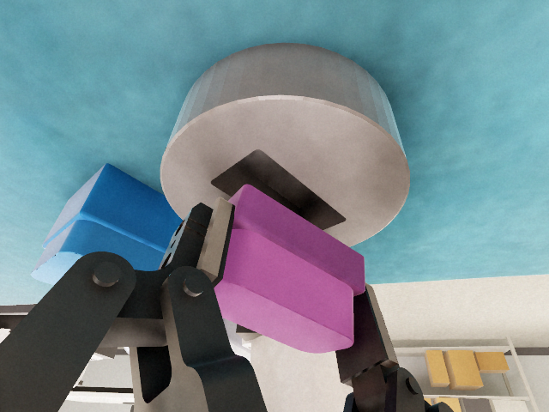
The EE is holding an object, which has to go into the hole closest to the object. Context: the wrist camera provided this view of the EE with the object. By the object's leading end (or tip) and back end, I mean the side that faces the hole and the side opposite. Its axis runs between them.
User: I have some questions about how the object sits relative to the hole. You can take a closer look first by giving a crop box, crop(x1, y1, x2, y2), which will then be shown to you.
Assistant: crop(160, 72, 500, 412)
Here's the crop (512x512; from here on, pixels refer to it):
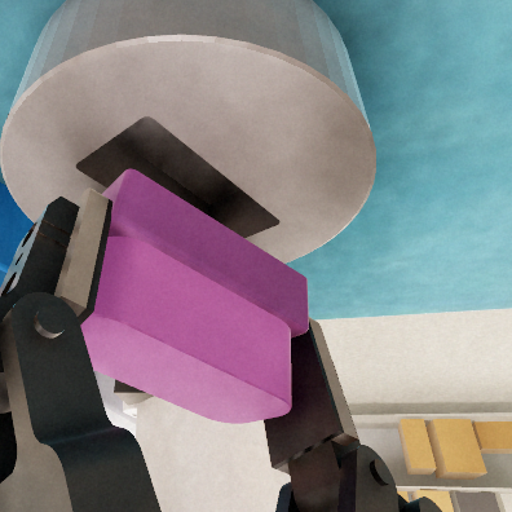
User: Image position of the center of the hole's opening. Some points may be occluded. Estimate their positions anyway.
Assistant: (184, 196)
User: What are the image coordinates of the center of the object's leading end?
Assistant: (192, 250)
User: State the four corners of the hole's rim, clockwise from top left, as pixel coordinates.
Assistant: (72, 166), (147, 113), (282, 222), (209, 252)
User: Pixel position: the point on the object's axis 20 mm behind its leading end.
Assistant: (182, 310)
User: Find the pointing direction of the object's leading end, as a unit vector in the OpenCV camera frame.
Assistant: [0.16, -0.73, 0.66]
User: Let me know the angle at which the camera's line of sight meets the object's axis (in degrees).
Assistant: 54
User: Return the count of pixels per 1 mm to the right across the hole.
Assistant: 3.1
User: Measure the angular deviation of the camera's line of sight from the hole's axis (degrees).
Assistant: 52
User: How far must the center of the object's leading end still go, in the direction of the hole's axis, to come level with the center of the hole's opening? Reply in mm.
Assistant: 20.9 mm
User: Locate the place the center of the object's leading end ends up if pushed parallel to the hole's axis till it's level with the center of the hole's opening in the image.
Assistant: (194, 195)
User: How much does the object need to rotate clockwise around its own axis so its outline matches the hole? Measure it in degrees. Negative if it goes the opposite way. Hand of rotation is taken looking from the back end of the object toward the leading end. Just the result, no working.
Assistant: +11
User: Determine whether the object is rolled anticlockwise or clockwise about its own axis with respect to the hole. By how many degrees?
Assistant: 11° anticlockwise
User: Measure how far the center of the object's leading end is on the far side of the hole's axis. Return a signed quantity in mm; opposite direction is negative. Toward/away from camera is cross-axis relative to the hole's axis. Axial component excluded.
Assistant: -0.7
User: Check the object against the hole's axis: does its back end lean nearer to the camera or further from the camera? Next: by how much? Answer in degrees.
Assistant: 5° nearer
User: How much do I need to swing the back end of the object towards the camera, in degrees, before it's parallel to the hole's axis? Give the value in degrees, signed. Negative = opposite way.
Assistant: -5
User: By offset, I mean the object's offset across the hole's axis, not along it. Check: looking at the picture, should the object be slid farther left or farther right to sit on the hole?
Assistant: Farther left
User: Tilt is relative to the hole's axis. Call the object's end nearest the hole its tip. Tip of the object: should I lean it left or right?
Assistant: Left.
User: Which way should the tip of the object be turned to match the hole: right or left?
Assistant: Left
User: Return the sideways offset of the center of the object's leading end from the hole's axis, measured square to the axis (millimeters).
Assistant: 3.3
